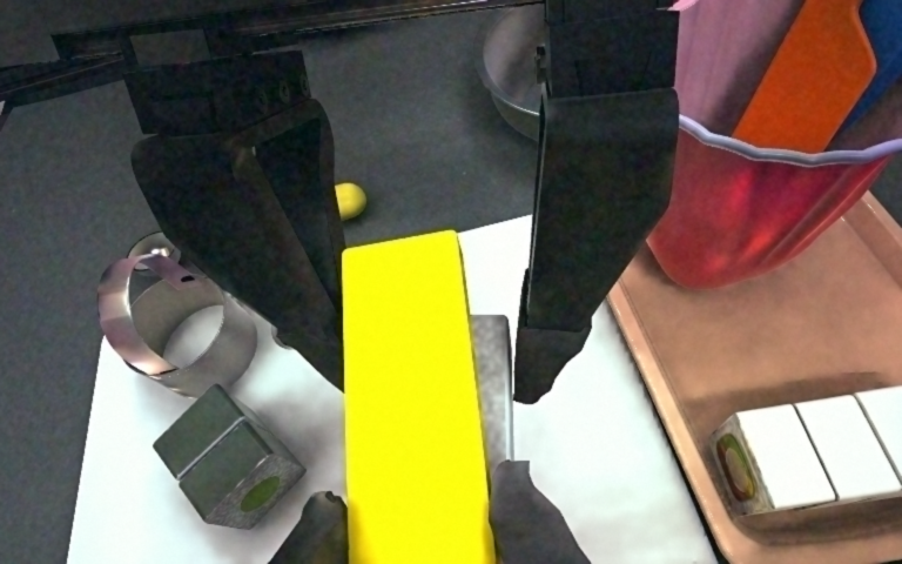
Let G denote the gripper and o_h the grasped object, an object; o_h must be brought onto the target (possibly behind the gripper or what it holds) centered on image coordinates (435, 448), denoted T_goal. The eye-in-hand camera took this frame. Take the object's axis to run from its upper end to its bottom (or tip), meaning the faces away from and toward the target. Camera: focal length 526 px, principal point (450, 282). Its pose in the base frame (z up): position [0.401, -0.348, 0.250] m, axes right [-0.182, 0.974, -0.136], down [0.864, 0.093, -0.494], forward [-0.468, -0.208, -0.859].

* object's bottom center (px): (422, 425)
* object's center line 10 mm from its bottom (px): (411, 416)
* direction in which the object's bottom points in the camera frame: [0.14, 0.41, 0.90]
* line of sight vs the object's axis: 14.5°
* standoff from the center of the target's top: 20.8 mm
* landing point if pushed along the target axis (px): (438, 448)
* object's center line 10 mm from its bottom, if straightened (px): (412, 410)

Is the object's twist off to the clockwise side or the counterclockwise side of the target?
counterclockwise

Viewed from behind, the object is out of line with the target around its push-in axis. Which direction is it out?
Counterclockwise

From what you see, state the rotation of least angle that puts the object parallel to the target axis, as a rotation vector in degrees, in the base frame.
[1, -6, 0]

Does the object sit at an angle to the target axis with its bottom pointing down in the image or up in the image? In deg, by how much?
up, 5.6°

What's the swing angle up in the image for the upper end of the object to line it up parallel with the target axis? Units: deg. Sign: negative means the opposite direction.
+5.6

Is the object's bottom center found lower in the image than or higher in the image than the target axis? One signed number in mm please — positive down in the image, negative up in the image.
+0.1

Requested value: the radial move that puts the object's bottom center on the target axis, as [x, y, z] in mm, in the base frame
[0.1, -0.9, 0.0]

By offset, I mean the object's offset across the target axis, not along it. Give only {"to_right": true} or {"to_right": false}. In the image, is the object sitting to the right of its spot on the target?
{"to_right": true}

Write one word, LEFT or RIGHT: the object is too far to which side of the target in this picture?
RIGHT

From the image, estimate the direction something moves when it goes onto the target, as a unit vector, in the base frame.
[0.00, 0.00, -1.00]

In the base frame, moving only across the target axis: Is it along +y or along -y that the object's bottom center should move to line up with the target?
-y
